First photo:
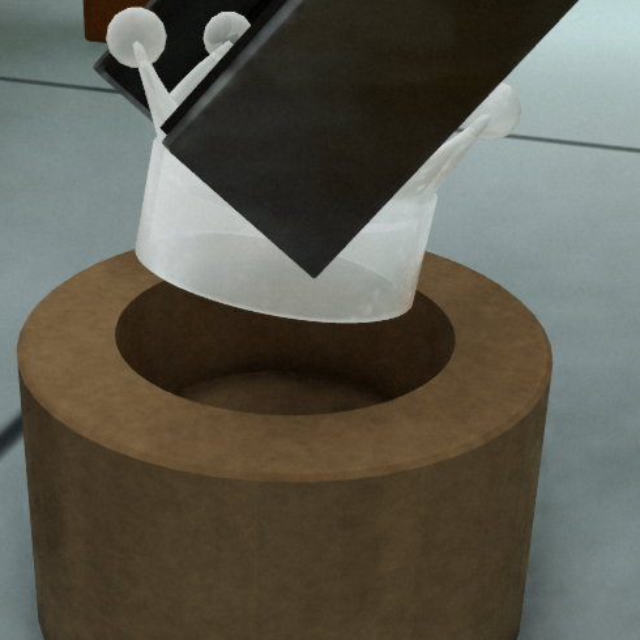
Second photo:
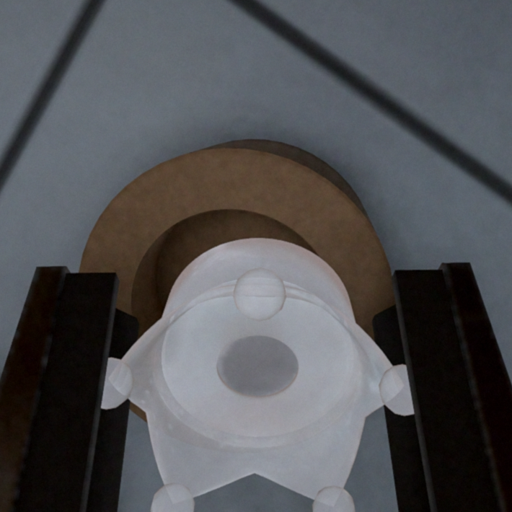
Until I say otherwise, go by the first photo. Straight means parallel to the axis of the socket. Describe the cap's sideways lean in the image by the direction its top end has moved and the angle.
Right, 10°
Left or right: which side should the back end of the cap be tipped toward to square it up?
Left
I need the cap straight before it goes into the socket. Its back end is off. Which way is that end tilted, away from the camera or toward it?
Away from the camera.
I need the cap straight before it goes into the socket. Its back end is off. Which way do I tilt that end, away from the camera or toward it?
Toward the camera.
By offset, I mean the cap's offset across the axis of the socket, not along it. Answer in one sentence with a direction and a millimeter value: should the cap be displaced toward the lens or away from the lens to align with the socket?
It should be displaced 6.3 mm toward the lens.
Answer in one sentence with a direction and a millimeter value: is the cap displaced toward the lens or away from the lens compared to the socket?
It is displaced 6.3 mm away from the lens.
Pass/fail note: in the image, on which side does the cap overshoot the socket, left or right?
Left
